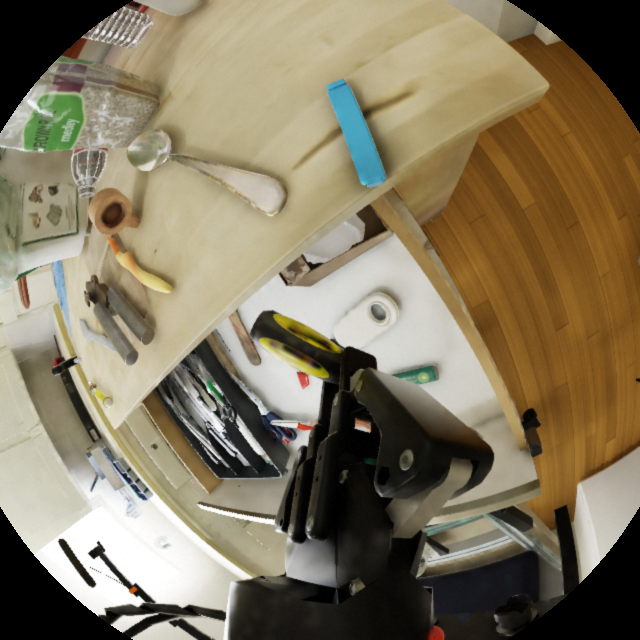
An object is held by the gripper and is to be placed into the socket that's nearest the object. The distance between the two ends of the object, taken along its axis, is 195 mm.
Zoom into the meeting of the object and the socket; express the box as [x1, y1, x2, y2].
[50, 100, 440, 490]
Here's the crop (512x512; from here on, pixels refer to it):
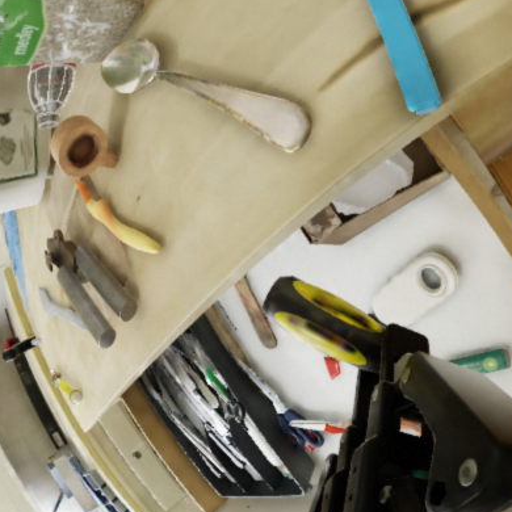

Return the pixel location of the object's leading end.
(270, 292)

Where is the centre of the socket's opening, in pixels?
(83, 151)

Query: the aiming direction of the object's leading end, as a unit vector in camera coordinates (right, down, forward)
[-0.88, -0.48, -0.02]

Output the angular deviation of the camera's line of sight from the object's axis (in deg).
79°

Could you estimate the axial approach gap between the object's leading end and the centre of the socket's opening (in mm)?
180.0 mm

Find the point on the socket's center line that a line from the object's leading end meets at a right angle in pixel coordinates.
(239, 309)

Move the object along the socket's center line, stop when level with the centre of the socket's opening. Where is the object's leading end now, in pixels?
(108, 148)

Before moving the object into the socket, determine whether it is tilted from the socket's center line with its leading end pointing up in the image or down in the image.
down

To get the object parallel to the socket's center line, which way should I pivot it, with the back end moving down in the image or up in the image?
down

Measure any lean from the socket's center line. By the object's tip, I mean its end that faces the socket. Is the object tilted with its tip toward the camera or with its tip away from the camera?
It's tilted 9° with its tip toward the camera.

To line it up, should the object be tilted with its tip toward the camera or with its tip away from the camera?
Tilt it 9° with its tip away from the camera.

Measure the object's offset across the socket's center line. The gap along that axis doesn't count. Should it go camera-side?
Yes.

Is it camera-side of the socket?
No.
